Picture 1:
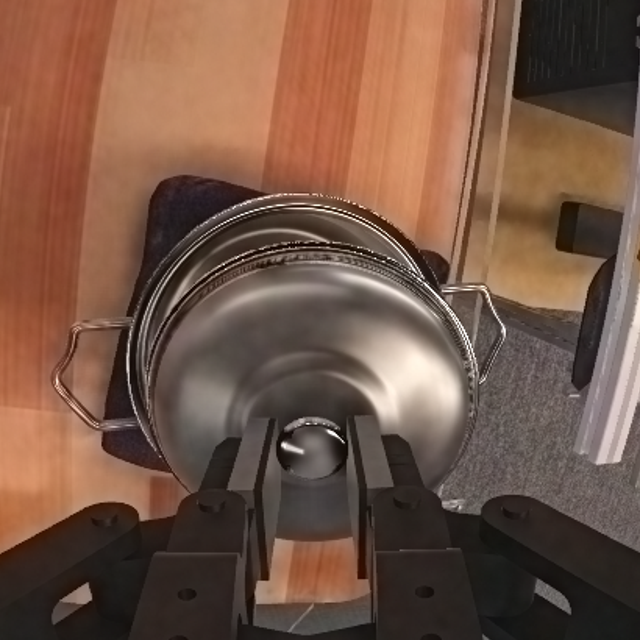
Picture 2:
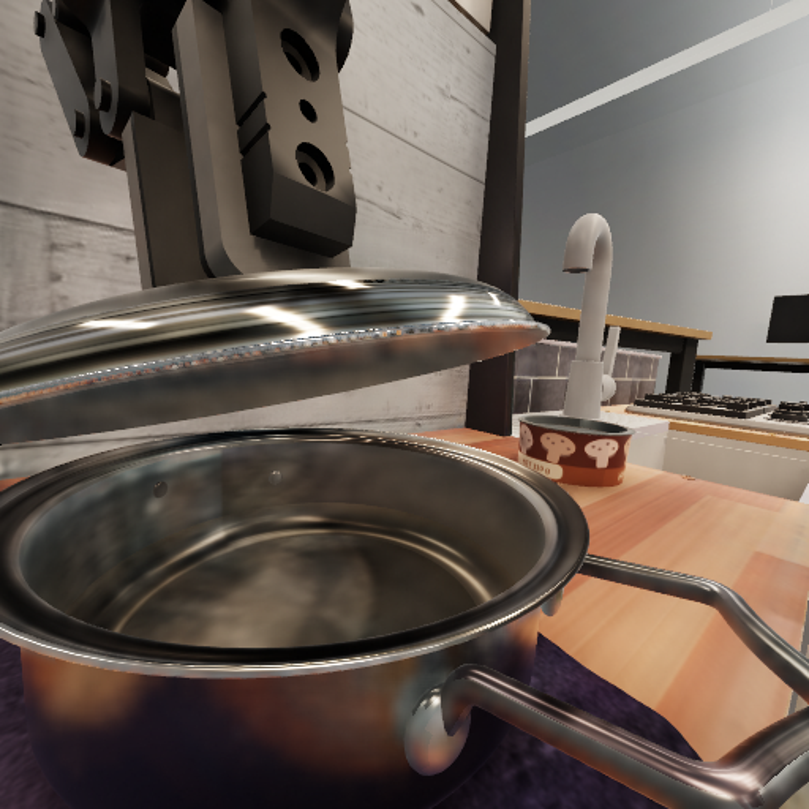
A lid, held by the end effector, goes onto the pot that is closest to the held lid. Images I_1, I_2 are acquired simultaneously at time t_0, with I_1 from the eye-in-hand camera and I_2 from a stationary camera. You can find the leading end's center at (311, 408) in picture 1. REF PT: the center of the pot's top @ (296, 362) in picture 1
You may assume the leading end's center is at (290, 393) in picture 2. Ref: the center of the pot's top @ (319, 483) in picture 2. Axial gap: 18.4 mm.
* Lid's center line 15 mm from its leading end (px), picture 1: (311, 436)
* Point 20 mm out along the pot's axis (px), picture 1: (315, 385)
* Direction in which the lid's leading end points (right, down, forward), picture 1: [-0.01, -0.26, 0.96]
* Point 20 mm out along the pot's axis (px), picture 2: (323, 384)
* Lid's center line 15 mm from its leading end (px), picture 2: (273, 312)
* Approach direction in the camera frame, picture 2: [-0.06, 0.99, 0.12]
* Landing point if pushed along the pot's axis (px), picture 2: (287, 490)
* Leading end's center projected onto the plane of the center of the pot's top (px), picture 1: (295, 385)
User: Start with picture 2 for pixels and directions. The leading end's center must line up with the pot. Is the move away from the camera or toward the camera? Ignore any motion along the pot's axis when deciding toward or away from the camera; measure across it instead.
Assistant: Away
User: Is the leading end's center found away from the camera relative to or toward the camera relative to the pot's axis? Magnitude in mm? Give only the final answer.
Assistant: 3.7 mm toward
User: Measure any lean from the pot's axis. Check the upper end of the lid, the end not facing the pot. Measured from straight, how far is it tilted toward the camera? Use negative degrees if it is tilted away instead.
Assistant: -10°
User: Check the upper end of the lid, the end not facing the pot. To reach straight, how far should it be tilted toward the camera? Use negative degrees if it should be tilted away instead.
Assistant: 10°
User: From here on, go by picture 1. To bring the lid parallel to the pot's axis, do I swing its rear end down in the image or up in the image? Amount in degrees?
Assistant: 5 deg up
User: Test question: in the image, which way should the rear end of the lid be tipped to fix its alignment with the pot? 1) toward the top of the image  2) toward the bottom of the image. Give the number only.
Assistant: 1
